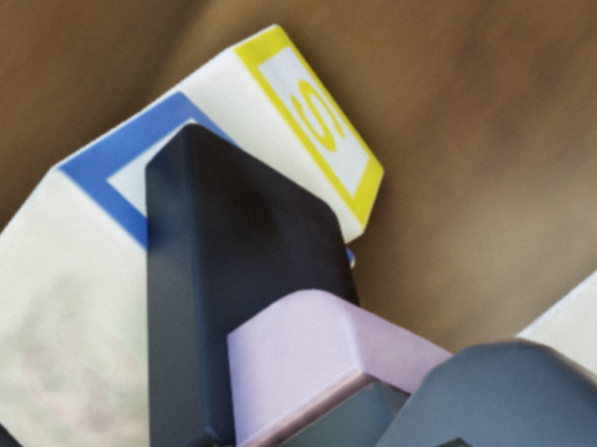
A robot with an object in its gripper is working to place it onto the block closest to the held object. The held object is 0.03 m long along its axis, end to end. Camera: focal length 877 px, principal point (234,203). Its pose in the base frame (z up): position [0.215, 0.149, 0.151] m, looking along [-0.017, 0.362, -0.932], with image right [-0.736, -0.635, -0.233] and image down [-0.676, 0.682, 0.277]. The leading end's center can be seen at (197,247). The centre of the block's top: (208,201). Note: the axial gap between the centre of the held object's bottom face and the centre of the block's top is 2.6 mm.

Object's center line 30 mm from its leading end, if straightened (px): (112,348)
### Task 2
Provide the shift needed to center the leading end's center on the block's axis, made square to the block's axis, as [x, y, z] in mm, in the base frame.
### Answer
[3.0, -4.6, 0.0]
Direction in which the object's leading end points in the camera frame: [0.32, -0.36, 0.88]
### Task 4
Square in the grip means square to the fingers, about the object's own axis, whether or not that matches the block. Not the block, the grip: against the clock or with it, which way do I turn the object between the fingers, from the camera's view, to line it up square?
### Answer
with
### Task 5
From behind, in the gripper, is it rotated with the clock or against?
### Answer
against
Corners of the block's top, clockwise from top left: (58,171), (227,40), (367,232), (190,344)
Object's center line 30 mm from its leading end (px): (88,369)
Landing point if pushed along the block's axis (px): (202,240)
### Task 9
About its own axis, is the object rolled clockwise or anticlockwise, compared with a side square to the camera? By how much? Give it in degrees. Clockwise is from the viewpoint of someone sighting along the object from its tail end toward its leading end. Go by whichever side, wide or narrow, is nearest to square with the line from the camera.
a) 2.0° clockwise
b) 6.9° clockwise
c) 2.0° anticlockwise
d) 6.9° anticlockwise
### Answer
a
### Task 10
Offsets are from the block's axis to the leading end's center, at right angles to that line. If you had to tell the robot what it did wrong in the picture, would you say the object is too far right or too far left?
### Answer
I'd say it's too far left.
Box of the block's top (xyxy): [58, 40, 367, 344]
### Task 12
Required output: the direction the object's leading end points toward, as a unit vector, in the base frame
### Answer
[-0.01, -0.13, -0.99]
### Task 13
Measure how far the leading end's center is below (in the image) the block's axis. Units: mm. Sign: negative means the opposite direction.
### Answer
5.5
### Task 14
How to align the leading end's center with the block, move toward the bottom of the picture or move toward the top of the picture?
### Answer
Up
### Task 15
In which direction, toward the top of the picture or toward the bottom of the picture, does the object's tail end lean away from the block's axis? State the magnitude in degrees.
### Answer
Down, 5.2°
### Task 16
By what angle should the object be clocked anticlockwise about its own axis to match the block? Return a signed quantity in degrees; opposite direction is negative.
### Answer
-10.8
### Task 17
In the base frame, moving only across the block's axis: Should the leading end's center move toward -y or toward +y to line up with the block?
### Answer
-y
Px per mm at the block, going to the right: 7.5
